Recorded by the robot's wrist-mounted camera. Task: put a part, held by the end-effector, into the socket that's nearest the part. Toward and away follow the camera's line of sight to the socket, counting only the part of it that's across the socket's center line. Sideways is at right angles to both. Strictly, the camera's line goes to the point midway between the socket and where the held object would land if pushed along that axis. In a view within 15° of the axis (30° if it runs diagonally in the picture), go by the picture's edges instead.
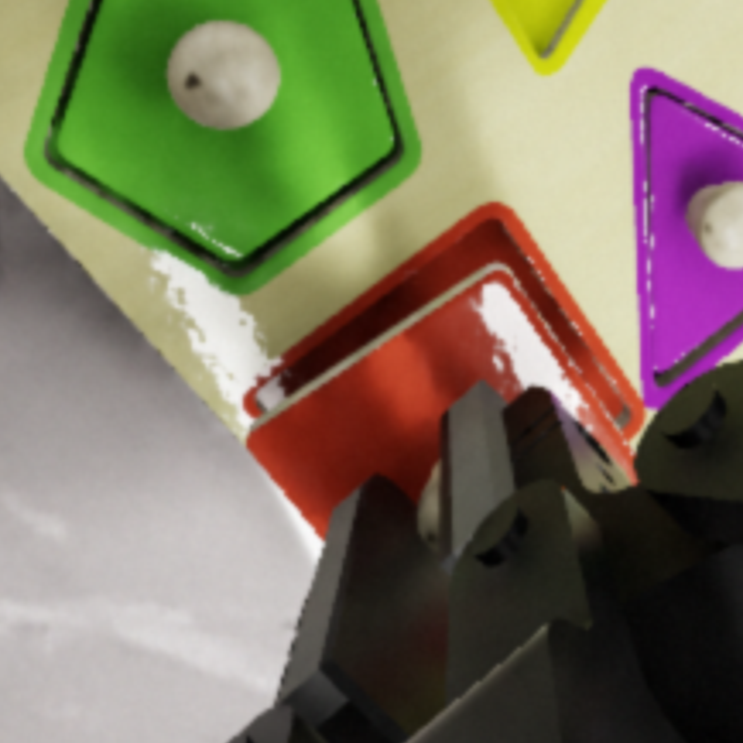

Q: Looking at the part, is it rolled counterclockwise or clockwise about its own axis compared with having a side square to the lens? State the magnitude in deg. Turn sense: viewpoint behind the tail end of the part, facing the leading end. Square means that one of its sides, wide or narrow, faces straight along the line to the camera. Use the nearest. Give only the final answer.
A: 25.1° counterclockwise
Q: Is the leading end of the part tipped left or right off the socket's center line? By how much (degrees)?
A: 9.6° right
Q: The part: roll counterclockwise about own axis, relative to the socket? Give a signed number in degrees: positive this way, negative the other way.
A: -0.3
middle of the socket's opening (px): (457, 409)
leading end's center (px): (455, 454)
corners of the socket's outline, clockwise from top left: (246, 398), (496, 209), (638, 418), (420, 597)
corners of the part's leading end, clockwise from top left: (242, 427), (499, 255), (654, 480), (415, 638)
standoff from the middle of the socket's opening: 11.0 mm
